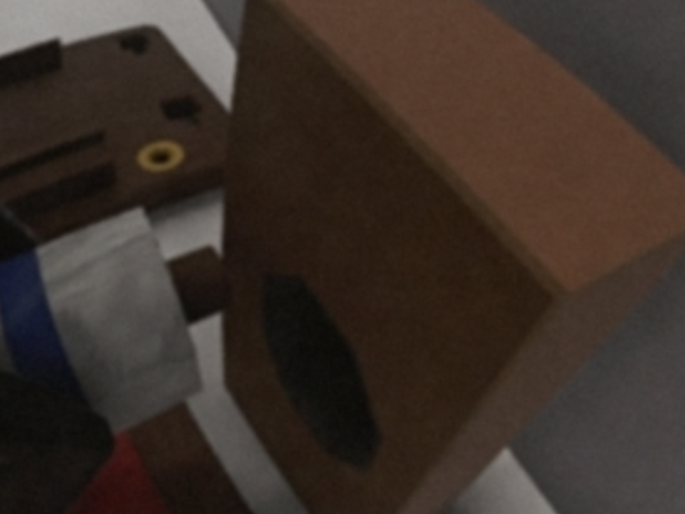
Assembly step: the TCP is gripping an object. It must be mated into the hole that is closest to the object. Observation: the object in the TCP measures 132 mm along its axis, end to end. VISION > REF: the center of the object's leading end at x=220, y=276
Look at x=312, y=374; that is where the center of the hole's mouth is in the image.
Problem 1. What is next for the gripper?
Swing the object's tail end 4° closer to the camera, pivoting on its leading end. Shift the object 17 mm down in the image and 1 mm closer to the camera. Then push it straight in.
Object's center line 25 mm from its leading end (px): x=49, y=349
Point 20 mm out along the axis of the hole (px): x=184, y=442
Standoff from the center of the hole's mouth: 6 mm
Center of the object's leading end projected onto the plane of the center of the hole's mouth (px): x=261, y=260
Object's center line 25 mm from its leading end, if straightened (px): x=49, y=352
